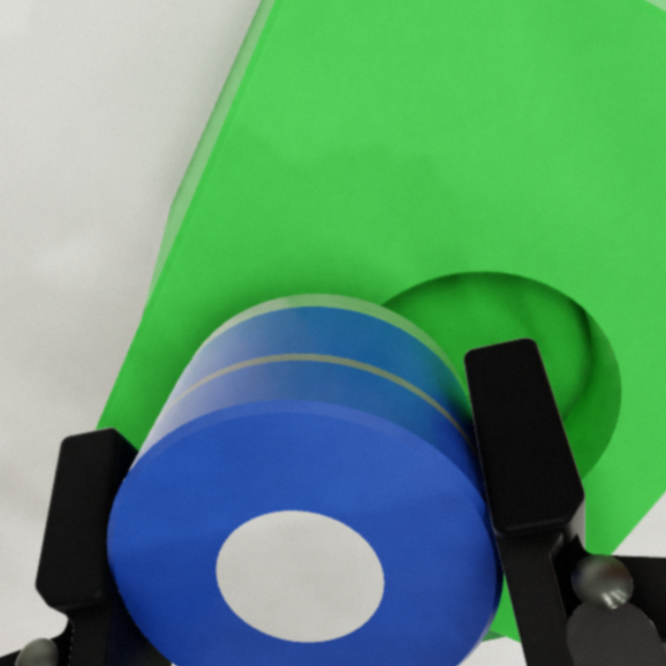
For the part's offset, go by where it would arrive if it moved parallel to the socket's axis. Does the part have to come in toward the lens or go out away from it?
out
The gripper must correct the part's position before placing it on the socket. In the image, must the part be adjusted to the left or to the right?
To the right
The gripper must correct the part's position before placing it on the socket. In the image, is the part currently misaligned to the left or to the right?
To the left
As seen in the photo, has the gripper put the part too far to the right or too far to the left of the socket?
It has put it too far to the left.
